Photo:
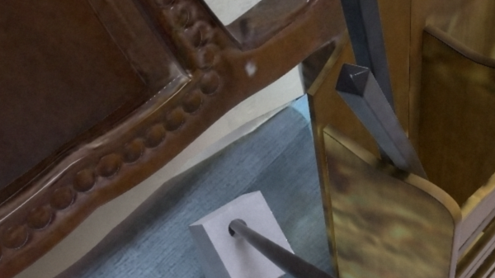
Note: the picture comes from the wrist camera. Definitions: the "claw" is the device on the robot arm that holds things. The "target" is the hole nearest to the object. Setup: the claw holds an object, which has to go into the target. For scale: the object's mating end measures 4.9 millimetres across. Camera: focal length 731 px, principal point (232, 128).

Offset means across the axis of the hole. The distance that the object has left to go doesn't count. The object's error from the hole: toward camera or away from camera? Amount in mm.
Toward camera, 1.8 mm.

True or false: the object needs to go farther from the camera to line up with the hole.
True

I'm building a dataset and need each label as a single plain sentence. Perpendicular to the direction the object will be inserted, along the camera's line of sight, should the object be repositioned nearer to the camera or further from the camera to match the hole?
It should be repositioned further from the camera.

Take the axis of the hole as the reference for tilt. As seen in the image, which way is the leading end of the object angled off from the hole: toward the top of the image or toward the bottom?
top

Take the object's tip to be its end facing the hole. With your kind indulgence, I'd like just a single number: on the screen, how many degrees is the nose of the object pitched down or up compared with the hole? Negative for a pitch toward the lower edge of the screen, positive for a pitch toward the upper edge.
+8°

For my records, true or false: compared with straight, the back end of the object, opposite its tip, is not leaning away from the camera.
True

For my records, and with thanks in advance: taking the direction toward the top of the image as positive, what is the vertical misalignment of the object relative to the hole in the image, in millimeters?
+2.0 mm

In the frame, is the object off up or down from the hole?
up
